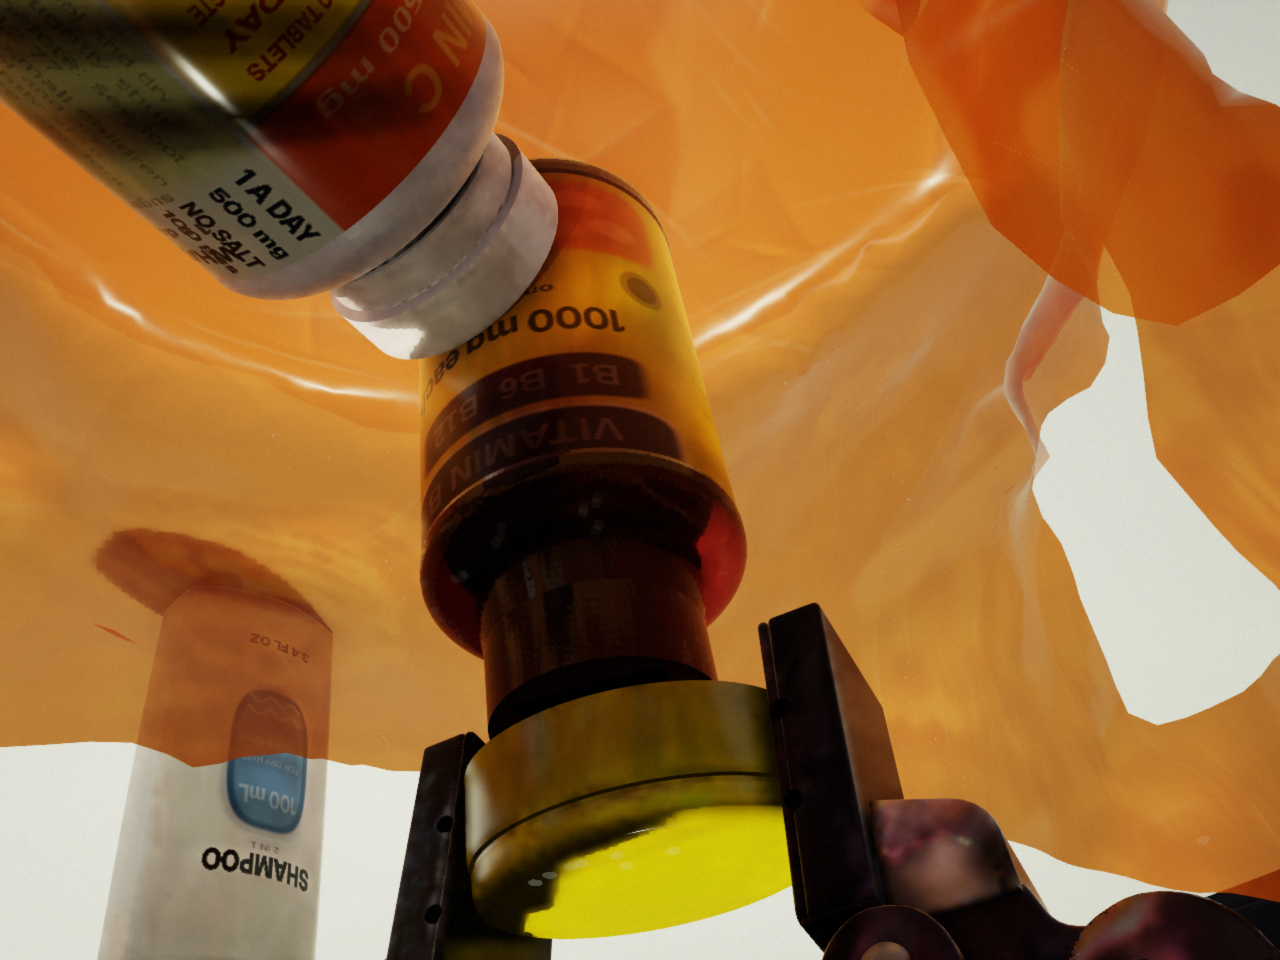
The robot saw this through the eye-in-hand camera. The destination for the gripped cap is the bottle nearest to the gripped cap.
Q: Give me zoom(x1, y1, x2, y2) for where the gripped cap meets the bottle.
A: zoom(330, 220, 1070, 960)
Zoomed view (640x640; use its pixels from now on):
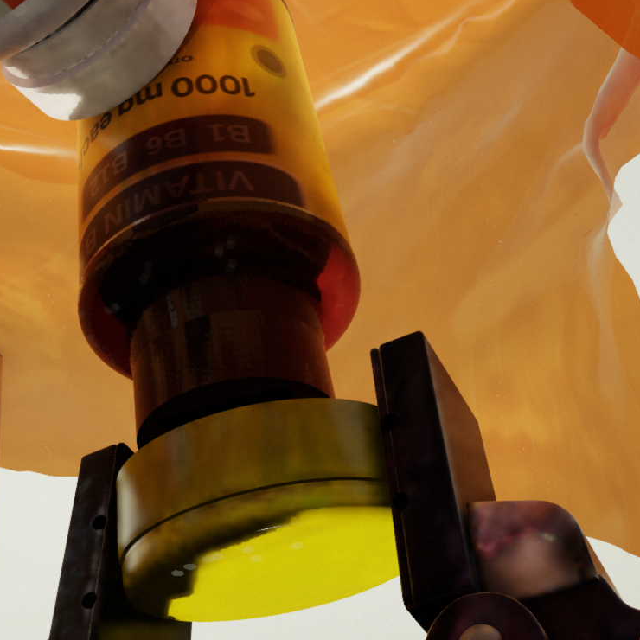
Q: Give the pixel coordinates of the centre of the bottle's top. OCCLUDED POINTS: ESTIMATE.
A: (238, 433)
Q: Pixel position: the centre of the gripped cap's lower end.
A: (264, 466)
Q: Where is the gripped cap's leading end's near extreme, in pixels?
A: (257, 403)
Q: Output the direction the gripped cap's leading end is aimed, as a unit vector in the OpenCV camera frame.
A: [-0.17, -0.79, 0.58]
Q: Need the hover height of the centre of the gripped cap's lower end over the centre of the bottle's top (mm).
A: 15
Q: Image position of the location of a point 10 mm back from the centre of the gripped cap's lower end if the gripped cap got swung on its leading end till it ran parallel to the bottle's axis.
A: (274, 538)
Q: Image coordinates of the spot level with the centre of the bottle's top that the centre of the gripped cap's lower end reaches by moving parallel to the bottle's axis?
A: (250, 372)
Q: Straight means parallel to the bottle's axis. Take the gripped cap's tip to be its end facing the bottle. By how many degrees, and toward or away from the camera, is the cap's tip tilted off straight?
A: 5 degrees, toward the camera.
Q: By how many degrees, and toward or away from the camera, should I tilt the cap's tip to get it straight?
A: 5 degrees, away from the camera.
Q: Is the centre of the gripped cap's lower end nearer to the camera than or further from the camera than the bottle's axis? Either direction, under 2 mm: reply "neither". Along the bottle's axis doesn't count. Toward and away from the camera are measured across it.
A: Nearer
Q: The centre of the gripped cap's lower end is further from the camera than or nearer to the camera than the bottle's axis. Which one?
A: Nearer
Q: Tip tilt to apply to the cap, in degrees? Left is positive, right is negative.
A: -2°
